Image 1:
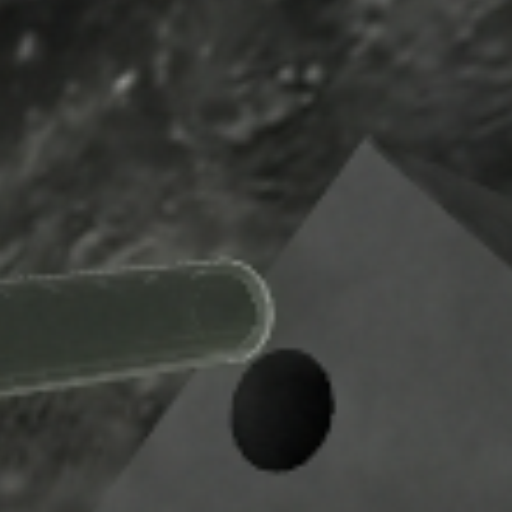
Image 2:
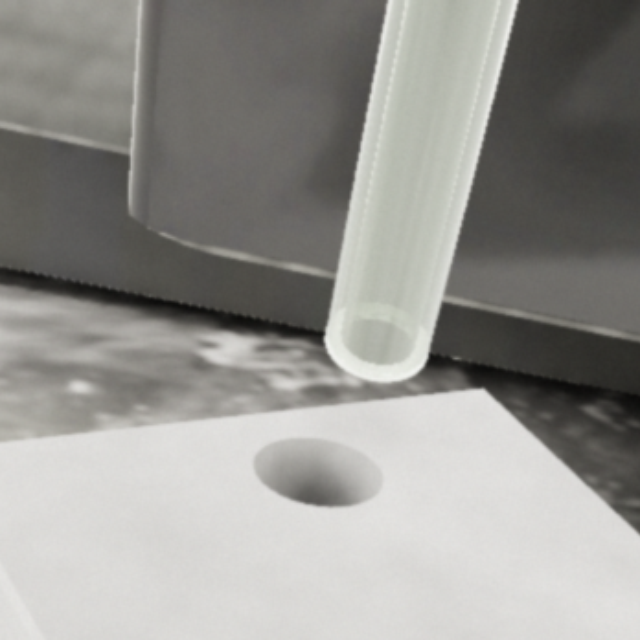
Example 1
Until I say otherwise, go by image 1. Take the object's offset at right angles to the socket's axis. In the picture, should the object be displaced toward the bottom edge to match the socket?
Yes
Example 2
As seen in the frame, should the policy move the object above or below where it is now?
Below
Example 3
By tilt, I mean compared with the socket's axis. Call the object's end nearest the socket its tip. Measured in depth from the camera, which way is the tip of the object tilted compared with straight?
Away from the camera
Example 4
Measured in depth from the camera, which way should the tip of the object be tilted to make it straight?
Toward the camera
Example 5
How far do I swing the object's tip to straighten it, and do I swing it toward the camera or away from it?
10.7°, toward the camera
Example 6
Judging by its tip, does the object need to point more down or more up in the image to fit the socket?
down
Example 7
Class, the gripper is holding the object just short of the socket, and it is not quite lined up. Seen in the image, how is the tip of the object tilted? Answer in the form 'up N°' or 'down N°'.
up 13.3°
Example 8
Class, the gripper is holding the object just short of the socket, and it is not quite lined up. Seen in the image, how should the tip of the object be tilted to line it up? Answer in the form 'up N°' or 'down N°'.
down 13.3°
